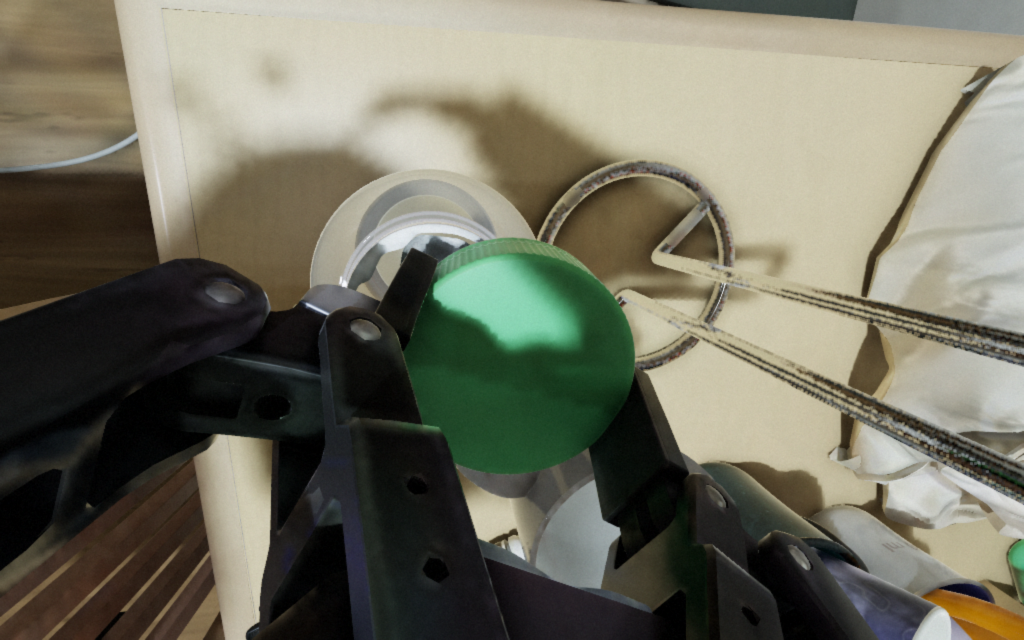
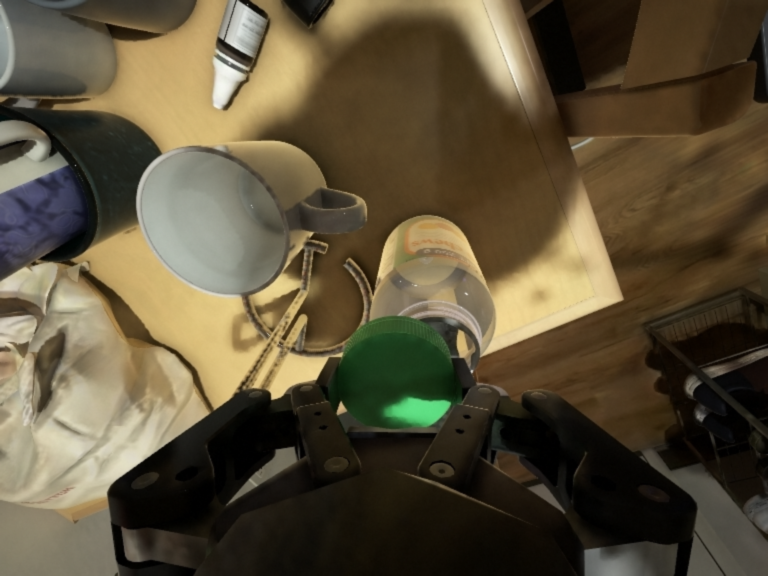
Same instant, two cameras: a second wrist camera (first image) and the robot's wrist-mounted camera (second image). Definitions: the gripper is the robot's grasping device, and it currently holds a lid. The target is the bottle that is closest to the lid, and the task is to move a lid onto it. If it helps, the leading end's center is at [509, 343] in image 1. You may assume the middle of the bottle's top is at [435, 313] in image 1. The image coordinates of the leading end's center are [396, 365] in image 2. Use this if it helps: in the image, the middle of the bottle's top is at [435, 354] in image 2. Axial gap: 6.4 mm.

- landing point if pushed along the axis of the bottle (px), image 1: [505, 337]
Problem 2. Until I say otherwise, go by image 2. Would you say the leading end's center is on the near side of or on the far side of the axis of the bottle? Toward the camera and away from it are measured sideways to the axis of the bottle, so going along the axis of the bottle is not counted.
far side
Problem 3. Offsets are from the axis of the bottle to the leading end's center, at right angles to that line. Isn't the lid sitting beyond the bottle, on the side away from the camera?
Yes
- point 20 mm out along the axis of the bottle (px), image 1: [437, 333]
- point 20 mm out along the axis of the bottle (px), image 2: [437, 379]
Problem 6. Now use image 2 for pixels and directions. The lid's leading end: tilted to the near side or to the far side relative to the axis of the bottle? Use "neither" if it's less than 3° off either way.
far side
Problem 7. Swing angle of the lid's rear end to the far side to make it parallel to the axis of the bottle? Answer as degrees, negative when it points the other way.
7
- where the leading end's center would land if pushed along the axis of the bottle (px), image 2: [396, 358]
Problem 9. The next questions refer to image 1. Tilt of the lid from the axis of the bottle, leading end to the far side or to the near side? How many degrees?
near side, 4°
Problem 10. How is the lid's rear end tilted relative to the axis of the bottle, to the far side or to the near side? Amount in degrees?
far side, 4°
